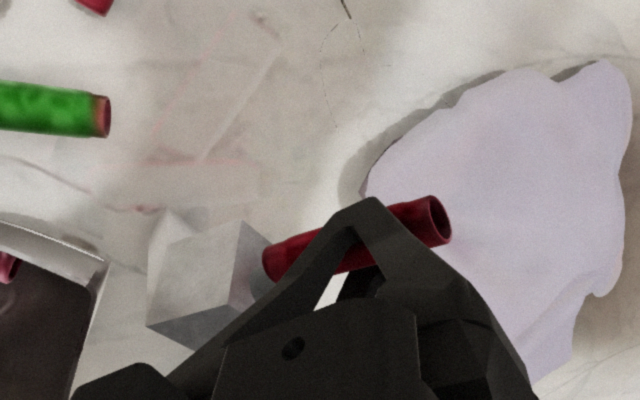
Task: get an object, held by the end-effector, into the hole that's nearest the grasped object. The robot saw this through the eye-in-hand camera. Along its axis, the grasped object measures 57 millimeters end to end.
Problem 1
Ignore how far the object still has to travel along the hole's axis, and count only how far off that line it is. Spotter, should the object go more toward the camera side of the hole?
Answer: Yes

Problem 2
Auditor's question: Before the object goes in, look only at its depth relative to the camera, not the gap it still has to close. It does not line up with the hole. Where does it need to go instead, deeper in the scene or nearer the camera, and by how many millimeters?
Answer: Nearer the camera, 1.6 mm

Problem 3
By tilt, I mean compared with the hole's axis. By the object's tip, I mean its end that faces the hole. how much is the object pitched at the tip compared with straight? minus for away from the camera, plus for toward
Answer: -6°

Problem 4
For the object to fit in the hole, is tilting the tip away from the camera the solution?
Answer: No

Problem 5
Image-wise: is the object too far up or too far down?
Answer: Too far up
